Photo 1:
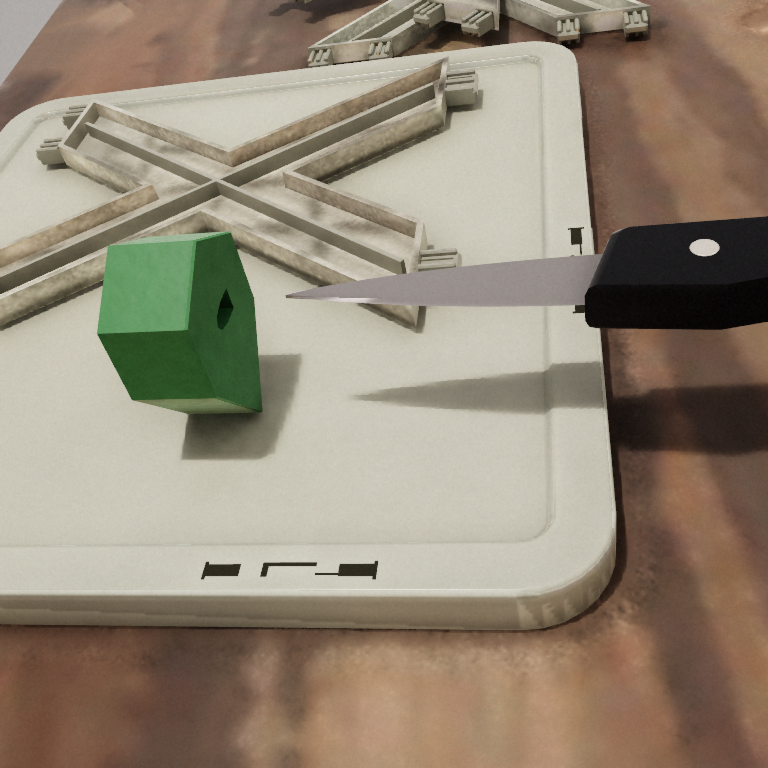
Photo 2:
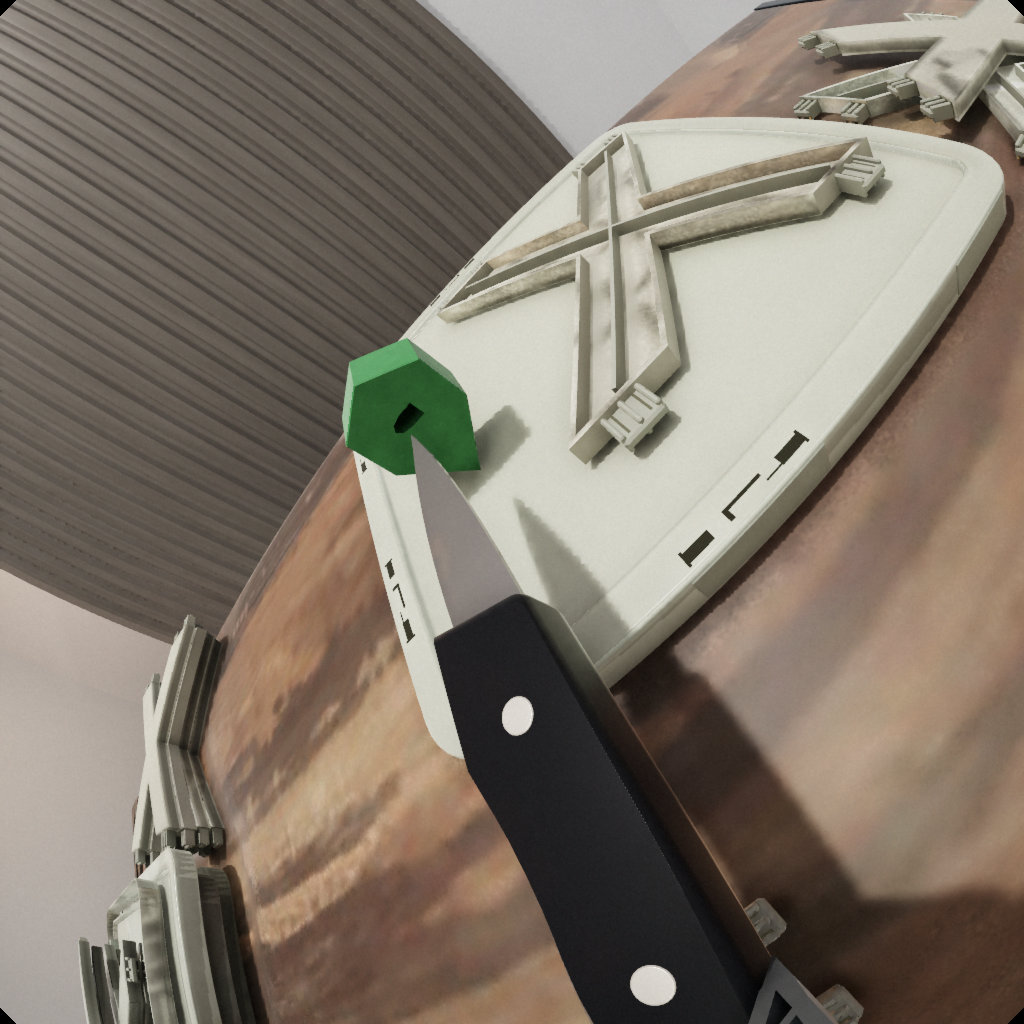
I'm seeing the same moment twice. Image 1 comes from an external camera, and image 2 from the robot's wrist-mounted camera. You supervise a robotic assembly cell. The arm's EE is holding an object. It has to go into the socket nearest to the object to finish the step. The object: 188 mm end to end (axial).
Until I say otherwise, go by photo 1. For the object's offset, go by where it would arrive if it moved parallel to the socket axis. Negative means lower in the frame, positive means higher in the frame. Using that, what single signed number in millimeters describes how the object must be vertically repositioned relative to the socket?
-3.0 mm
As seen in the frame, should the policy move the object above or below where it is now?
Below
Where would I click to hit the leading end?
(285, 296)
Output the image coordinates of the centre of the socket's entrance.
(224, 312)
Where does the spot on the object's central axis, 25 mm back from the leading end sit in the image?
(393, 291)
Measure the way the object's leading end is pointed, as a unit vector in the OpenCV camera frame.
[-0.97, 0.02, 0.23]
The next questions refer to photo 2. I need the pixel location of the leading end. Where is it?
(412, 435)
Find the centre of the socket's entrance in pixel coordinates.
(406, 420)
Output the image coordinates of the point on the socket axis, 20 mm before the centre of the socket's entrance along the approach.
(418, 452)
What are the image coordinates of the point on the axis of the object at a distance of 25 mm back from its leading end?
(431, 485)
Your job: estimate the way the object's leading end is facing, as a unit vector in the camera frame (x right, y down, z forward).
[-0.34, -0.59, 0.73]
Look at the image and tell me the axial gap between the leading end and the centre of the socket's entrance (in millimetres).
15.4
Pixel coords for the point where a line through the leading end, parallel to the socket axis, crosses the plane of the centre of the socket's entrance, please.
(403, 412)
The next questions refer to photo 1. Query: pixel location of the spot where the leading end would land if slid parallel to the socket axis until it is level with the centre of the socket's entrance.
(222, 299)
